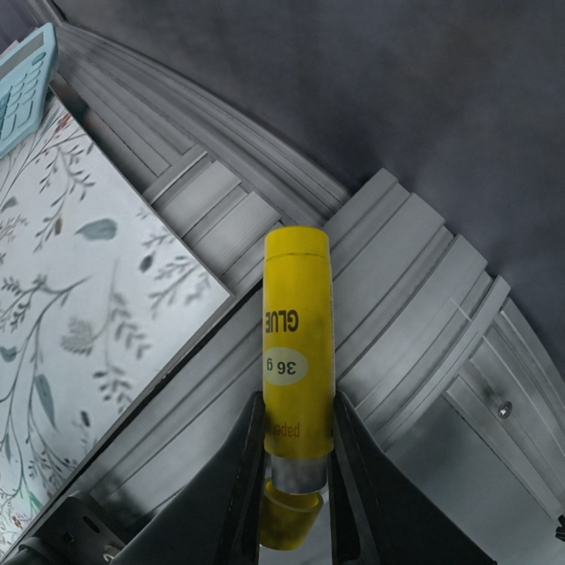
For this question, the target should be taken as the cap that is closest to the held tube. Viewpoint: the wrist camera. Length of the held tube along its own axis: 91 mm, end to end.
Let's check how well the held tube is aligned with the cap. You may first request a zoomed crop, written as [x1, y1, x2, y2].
[130, 255, 440, 565]
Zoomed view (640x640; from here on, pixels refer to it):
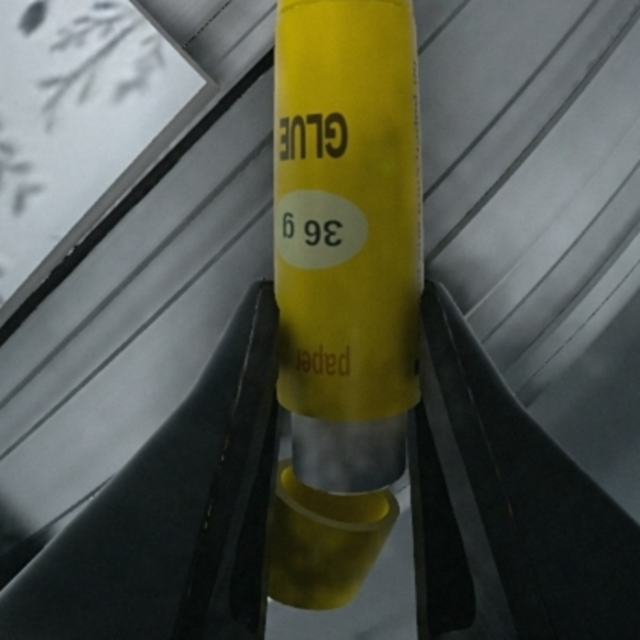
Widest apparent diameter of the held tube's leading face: 113 px
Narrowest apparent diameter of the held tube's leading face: 48 px
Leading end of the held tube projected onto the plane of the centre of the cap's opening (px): (333,505)
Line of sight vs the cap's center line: 61 deg
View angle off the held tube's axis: 63 deg
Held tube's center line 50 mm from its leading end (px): (348,198)
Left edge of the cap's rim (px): (282,471)
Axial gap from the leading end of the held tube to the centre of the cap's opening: 7.9 mm

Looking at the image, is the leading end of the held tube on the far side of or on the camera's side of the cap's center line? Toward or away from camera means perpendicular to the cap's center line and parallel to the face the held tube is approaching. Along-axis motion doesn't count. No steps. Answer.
Camera's side

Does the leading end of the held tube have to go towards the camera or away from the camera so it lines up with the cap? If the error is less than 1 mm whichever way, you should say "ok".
Away

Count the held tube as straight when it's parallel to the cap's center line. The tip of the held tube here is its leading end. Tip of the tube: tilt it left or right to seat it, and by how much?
Left by 19°

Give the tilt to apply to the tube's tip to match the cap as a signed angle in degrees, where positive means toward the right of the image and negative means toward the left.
-19°
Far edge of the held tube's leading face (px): (357,450)
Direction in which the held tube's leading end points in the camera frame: [0.01, 0.97, -0.24]
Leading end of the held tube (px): (348,472)
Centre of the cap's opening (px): (335,491)
